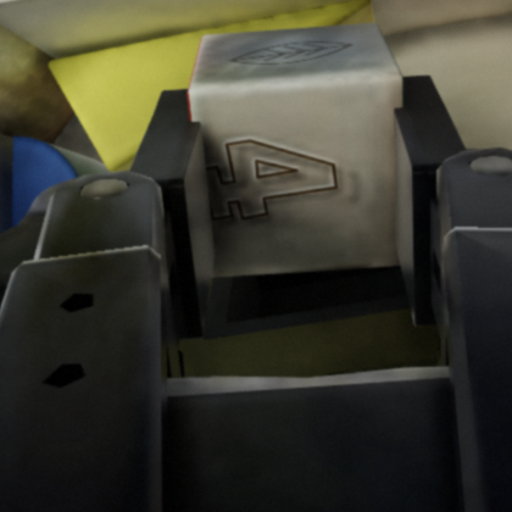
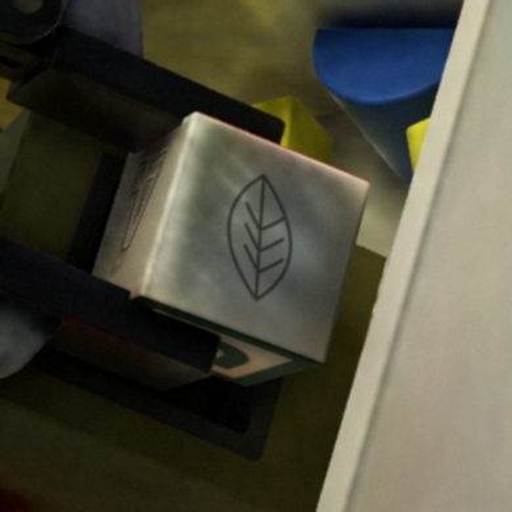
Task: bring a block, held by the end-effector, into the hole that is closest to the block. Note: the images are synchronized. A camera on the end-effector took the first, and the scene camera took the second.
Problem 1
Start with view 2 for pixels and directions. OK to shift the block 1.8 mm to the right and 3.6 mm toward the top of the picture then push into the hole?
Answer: No. That move goes the wrong way. Swing the block's back end 9° toward the top of the picture, pivoting on its leading end. Turn it 4° clockwise, as seen from its back end. Shift the block 1.8 mm to the right and 3.6 mm toward the bottom of the picture. Then guide it straight in.
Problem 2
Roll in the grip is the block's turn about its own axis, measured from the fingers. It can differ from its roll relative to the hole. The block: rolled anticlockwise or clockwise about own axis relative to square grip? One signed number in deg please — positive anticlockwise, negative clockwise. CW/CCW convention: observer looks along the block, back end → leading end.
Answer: 1
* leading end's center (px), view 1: [301, 228]
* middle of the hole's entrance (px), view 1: [328, 251]
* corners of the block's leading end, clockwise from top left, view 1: [216, 196], [381, 185], [406, 267], [206, 281]
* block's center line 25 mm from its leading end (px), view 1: [292, 81]
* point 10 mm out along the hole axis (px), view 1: [316, 199]
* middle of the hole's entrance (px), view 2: [180, 305]
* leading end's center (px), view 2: [187, 269]
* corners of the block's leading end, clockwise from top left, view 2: [127, 150], [293, 216], [246, 388], [74, 326]
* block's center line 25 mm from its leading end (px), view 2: [250, 242]
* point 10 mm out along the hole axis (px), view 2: [205, 286]
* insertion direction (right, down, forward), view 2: [-0.47, 0.33, 0.82]
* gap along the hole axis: 6.6 mm
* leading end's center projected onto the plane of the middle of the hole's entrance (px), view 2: [170, 282]
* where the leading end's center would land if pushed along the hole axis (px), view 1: [310, 263]
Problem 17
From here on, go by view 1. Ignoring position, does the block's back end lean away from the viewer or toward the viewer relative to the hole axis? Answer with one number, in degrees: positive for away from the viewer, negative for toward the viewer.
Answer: 1
